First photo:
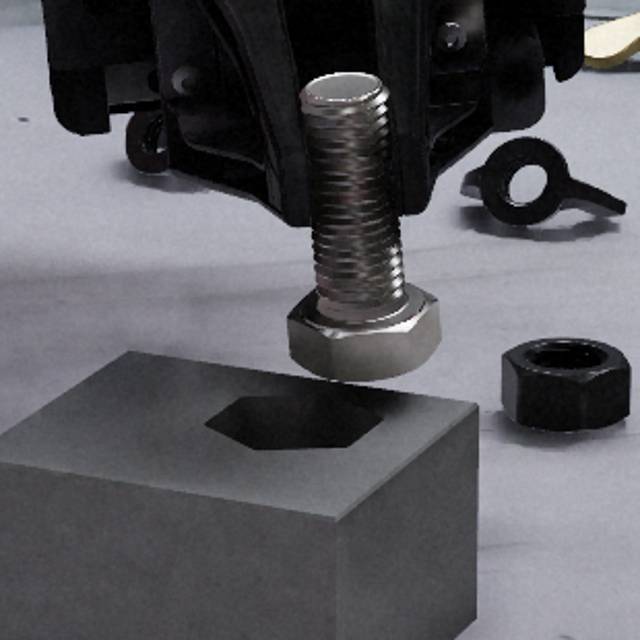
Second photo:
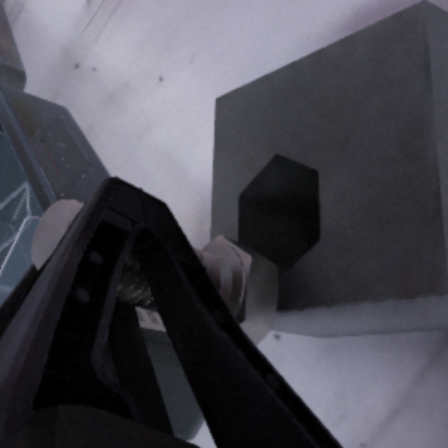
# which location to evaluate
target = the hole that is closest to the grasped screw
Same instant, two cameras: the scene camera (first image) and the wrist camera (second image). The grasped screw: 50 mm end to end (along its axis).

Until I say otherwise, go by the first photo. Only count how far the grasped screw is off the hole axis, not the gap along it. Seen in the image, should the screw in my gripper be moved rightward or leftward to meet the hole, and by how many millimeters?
Leftward, 13 mm
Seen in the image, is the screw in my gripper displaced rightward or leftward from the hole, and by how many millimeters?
Rightward, 13 mm
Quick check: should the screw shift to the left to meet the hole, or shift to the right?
It should shift to the left.
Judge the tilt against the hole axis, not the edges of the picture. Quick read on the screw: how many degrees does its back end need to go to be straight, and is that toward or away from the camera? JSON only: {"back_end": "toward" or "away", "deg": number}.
{"back_end": "away", "deg": 6}
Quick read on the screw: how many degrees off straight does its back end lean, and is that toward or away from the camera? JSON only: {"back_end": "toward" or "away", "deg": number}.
{"back_end": "toward", "deg": 6}
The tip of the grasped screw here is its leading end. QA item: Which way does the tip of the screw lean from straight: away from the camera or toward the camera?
The tip leans 6° away from the camera.
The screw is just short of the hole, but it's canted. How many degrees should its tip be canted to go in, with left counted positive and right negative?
+5°
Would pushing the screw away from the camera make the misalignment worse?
Yes
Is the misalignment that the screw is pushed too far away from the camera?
Yes
